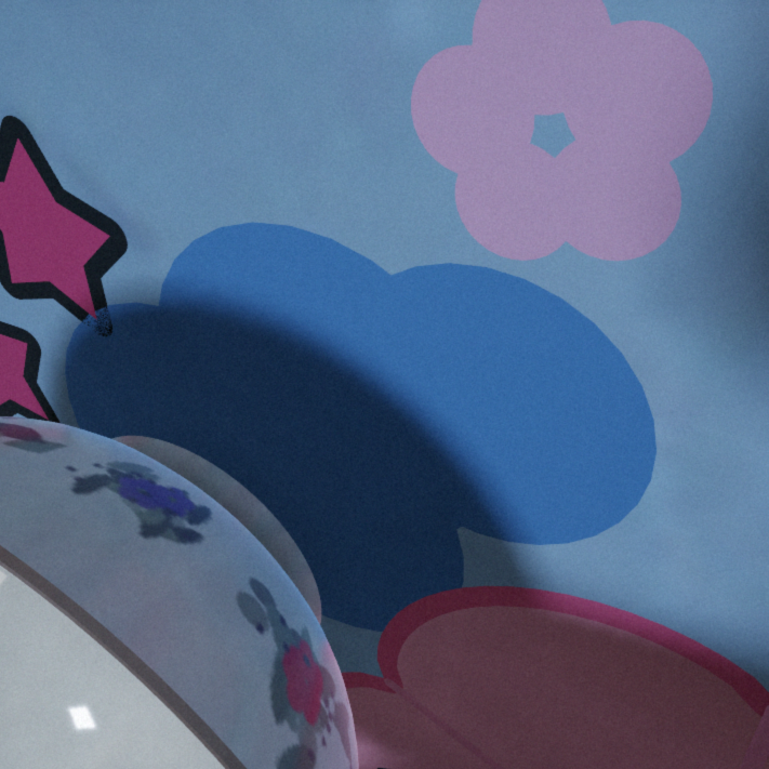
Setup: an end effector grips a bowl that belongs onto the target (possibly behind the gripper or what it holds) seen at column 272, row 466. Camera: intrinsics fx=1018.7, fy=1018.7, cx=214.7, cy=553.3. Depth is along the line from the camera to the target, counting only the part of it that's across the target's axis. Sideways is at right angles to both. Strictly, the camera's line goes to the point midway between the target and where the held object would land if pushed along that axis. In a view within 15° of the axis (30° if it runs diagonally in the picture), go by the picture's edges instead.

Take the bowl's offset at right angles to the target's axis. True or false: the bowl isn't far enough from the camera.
True
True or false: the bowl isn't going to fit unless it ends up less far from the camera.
False
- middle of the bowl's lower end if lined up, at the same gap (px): (179, 571)
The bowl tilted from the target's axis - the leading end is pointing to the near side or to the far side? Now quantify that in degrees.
far side, 1 deg
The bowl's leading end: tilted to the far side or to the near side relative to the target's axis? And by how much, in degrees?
far side, 1 deg
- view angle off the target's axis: 55 deg
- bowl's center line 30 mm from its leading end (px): (57, 710)
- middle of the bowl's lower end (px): (198, 552)
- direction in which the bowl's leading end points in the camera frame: [0.57, -0.65, 0.49]
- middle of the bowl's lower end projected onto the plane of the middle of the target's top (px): (294, 443)
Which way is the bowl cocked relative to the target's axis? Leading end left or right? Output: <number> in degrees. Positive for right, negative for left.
0
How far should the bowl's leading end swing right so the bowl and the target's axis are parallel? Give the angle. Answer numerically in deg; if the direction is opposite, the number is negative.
0
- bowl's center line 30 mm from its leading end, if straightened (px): (56, 711)
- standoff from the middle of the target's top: 24.6 mm
